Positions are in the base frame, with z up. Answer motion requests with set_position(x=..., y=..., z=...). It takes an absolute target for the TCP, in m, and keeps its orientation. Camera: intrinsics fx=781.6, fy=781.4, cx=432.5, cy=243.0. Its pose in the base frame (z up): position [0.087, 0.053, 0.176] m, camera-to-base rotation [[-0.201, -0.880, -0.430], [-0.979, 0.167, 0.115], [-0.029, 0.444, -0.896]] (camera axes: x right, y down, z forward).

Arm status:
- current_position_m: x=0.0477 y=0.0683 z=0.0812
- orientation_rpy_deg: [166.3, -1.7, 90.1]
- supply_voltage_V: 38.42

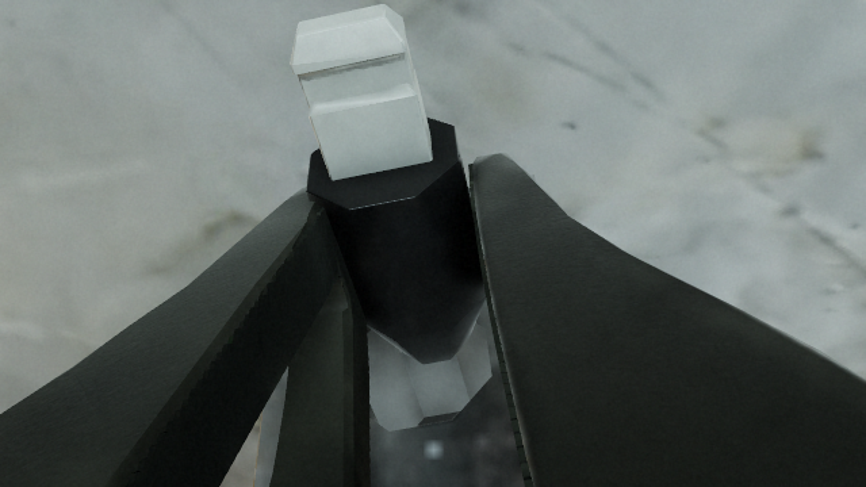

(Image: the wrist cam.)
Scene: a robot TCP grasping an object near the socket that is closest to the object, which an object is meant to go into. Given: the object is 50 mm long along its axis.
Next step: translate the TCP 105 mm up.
set_position(x=0.0477, y=0.0683, z=0.1862)

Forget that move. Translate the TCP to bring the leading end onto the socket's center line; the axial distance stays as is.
set_position(x=0.0468, y=0.0714, z=0.0840)

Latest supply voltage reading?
38.42 V
